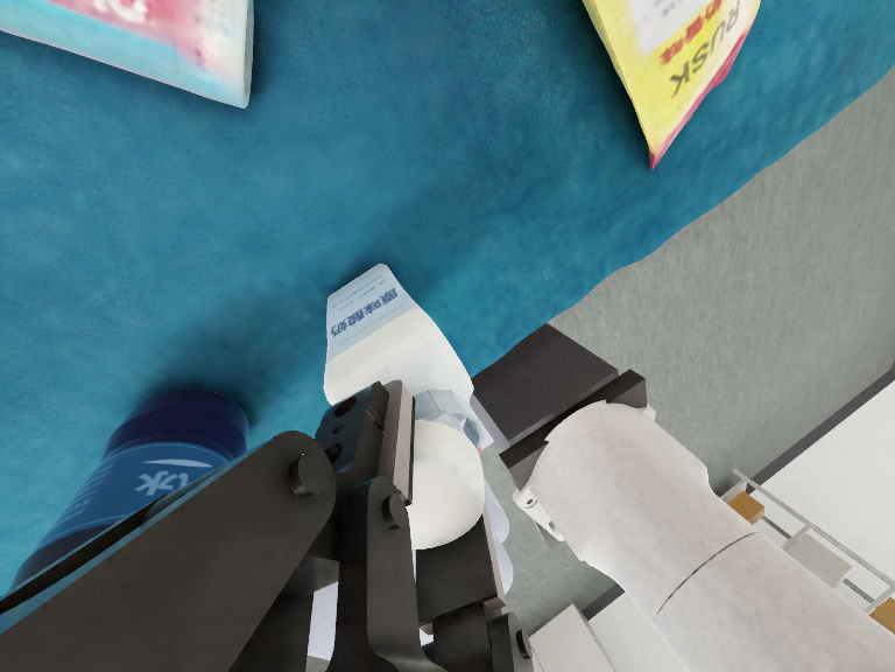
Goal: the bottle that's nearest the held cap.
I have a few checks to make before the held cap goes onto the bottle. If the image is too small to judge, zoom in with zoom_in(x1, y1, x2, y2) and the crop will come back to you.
zoom_in(250, 320, 520, 590)
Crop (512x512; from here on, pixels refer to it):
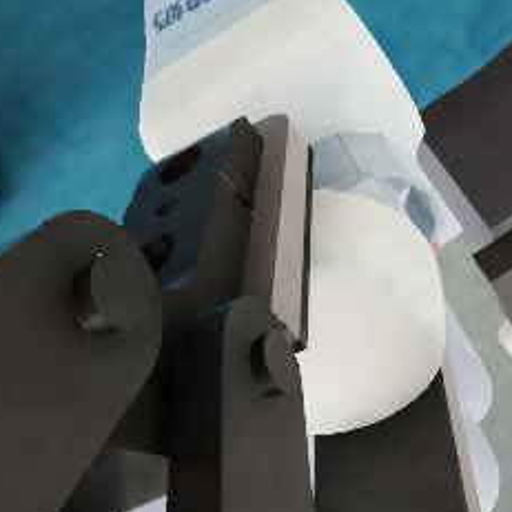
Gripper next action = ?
Swing the held cap's back end 18° right and 7° to the far side, pivoting on its leading end. Move the held cap 8 mm right and 5 mm to the far side. Then slide it straight on.
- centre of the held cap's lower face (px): [317, 275]
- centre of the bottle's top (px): [357, 245]
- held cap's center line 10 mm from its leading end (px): [315, 329]
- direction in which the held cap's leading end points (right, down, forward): [-0.04, -0.43, 0.90]
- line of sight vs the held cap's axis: 47°
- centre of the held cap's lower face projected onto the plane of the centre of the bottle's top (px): [307, 247]
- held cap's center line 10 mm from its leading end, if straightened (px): [337, 327]
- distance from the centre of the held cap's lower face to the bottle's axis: 9 mm
